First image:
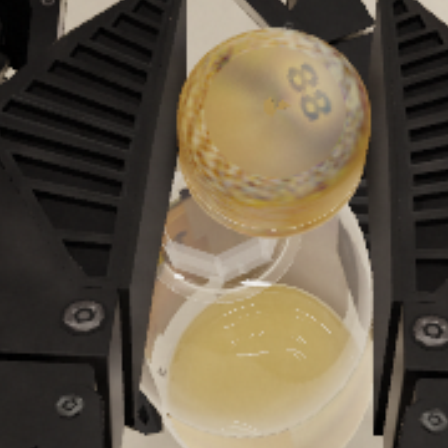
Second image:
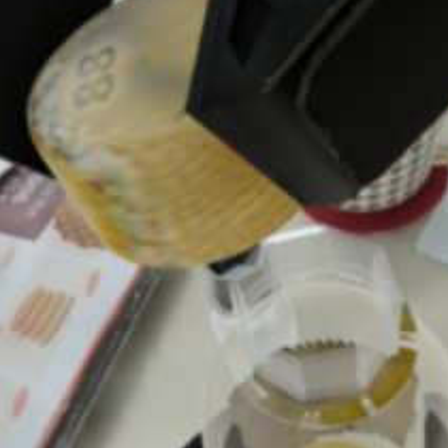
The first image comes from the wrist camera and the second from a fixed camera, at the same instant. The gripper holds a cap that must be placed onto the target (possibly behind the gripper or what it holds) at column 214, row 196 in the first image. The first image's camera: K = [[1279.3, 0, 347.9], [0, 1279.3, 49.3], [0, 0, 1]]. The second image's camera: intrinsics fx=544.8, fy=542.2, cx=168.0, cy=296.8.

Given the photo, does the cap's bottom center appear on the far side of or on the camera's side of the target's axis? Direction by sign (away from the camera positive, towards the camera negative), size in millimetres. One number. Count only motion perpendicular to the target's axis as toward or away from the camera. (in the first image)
-3.3
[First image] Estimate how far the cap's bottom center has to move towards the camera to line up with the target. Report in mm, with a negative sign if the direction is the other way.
-3.3
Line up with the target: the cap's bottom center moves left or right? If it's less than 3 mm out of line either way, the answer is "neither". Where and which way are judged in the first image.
left
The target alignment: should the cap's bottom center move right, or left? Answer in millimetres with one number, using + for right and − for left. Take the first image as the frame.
-11.5
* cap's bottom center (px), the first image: (272, 149)
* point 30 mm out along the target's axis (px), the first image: (195, 134)
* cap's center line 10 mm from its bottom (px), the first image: (274, 127)
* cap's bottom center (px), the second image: (201, 169)
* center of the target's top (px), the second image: (309, 289)
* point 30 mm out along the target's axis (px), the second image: (291, 138)
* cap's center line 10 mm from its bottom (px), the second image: (173, 104)
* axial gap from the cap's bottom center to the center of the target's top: 23.7 mm
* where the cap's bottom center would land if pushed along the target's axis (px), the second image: (235, 274)
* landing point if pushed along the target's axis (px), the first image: (280, 197)
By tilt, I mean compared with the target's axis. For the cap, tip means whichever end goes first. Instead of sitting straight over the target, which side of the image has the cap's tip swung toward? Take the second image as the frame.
Right
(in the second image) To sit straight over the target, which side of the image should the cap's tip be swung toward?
Left
